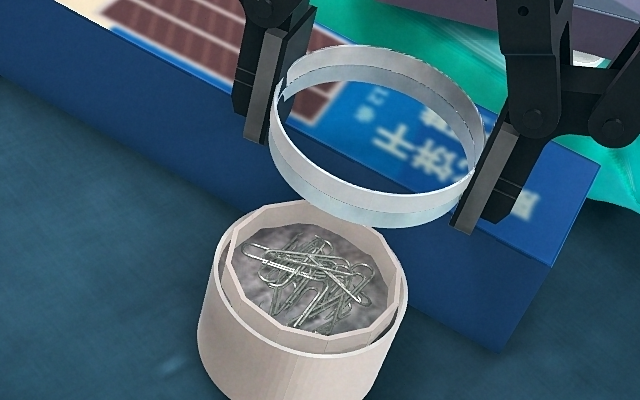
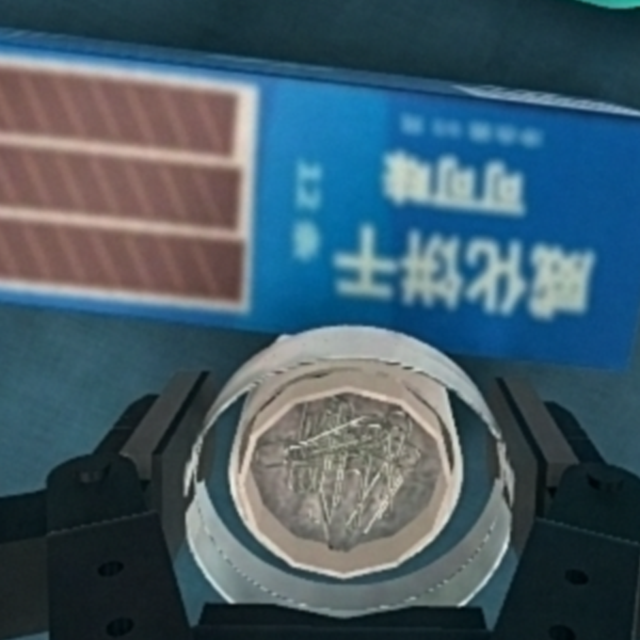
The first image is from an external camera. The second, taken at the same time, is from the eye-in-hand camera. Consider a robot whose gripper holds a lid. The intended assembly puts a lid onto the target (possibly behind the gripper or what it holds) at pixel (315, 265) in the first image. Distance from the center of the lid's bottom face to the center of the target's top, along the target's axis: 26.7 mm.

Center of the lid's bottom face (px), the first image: (369, 149)
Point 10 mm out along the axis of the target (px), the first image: (323, 242)
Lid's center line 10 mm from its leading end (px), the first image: (378, 123)
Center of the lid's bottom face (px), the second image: (350, 461)
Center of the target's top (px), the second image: (346, 485)
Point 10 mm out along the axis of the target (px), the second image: (346, 513)
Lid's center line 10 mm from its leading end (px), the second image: (349, 496)
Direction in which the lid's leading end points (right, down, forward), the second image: [-0.02, -0.25, 0.97]
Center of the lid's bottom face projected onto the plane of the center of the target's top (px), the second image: (350, 393)
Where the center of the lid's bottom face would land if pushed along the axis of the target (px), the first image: (346, 214)

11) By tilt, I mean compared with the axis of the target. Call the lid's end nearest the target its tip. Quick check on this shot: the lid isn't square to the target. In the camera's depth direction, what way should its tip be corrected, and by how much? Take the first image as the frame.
Toward the camera, 2°

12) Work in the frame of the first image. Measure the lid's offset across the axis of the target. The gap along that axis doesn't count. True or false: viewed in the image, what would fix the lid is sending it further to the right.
False

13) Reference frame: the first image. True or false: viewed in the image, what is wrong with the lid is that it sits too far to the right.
True

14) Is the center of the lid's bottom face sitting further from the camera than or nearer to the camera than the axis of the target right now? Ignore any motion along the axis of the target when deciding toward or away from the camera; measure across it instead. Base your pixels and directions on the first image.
Further

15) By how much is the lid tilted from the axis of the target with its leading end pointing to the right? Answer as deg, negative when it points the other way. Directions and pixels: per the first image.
1

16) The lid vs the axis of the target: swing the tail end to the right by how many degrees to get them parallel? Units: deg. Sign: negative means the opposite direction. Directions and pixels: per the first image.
1
